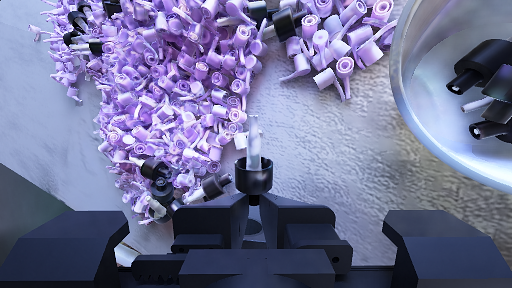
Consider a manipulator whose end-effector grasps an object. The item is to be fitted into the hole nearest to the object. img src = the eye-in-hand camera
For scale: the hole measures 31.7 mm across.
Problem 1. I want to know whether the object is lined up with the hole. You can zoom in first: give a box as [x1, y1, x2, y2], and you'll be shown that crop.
[120, 68, 340, 288]
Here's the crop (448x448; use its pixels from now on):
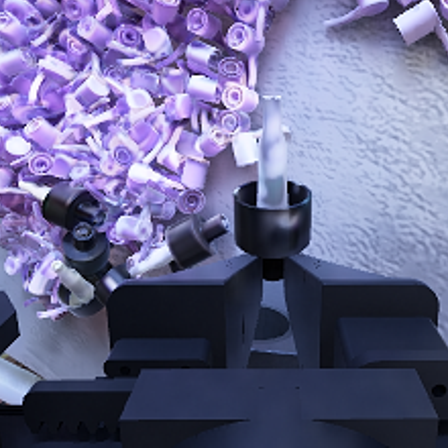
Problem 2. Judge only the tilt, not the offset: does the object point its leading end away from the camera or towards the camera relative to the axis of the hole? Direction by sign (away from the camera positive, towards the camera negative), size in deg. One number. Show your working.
If it were straight, the object would be seen about 70° from end-on
It's seen about 56° from end-on
Its back end leans 70 - 56 = 14° towards the camera, so its leading end points away from the camera
Final answer: 14
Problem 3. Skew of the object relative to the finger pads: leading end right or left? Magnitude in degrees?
0 degrees
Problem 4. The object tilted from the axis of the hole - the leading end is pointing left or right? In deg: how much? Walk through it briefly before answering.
Leading end at x=272, y=271
50 mm back along its center line: x=272, y=156
If it were straight, that would be at x=286, y=151
The difference has a component of 13.1 px left
At about 2.56 px/mm, that's 13.1 / 2.56 = 5.1 mm
Its back end leans asin(5.1 / 50) = 6° that way, so its leading end points right
Final answer: 6 degrees right
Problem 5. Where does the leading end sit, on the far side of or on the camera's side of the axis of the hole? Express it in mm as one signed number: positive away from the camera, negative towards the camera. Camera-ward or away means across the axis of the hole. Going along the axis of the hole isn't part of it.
-16.2
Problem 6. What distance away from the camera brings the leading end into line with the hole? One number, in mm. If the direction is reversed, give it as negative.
16.2
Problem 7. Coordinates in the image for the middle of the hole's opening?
x=256, y=321
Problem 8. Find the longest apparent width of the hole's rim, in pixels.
68
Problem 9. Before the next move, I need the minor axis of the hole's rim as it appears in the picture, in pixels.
34
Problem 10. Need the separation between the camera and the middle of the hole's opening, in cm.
19.3 cm
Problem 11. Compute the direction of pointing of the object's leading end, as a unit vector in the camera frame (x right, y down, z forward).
[0.00, 0.96, 0.29]
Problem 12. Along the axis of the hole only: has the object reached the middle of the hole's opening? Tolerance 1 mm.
no
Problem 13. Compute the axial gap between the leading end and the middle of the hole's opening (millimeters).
30.0
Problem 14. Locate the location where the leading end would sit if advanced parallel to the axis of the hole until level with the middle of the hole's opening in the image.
x=265, y=341
